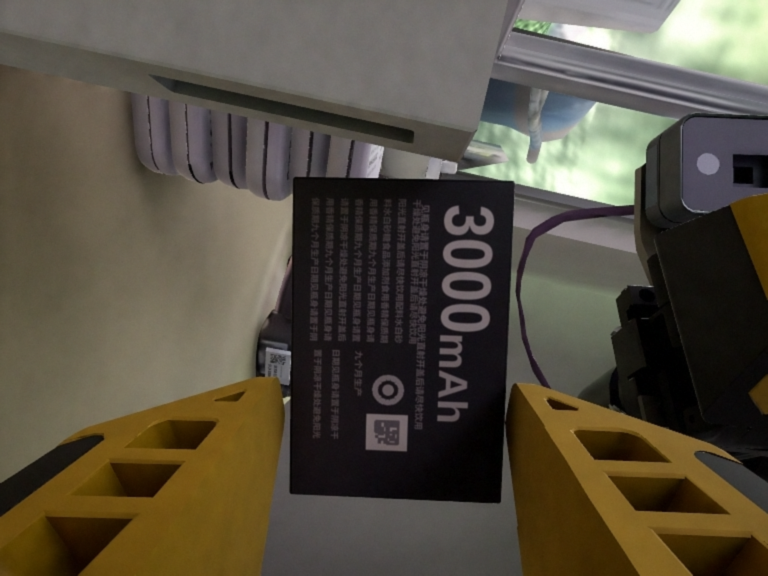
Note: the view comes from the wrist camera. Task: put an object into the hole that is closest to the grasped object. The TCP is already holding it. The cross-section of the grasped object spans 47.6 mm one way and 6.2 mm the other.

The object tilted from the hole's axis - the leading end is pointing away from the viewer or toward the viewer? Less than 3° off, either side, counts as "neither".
neither
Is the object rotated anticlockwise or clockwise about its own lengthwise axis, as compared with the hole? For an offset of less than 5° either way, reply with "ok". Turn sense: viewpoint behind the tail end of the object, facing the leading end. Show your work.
Across its leading end, its midline runs from x=295, y=178 to x=512, y=182
Matched to the hole, that would run from x=296, y=178 to x=512, y=182
So it's rolled about 1° clockwise
=> ok
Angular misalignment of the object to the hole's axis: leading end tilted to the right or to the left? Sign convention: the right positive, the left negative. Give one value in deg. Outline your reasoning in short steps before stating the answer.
Leading end at x=403, y=180
50 mm back along its center line: x=396, y=403
If it were straight, that would be at x=354, y=396
The difference has a component of 41.0 px to the right
At about 4.31 px/mm, that's 41.0 / 4.31 = 9.5 mm
Its tail end leans asin(9.5 / 50) = 11° that way, so its leading end points to the left
=> -11
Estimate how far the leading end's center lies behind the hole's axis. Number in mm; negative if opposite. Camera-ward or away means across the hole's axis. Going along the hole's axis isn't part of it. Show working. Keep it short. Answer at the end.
Leading end at x=403, y=180, hole at x=285, y=110
Gap along the axis ≈ 5.8 mm
Pushed straight in, it lands at x=408, y=153
Its miss has a component of 10.5 px away from the viewer
Scale that way ≈ 1.27 px/mm
Offset = 10.5 / 1.27 = 8.3 mm
=> 8.3
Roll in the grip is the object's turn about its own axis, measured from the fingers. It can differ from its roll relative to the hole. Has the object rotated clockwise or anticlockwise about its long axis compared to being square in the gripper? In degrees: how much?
0°
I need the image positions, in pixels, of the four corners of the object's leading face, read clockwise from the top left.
x=292, y=175, x=516, y=179, x=508, y=184, x=299, y=180
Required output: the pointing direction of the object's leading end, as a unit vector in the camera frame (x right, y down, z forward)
[0.03, -1.00, -0.06]
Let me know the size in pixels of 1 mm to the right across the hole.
5.5
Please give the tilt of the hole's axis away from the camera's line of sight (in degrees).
75°
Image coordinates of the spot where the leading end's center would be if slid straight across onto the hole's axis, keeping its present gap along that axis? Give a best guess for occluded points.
x=279, y=140
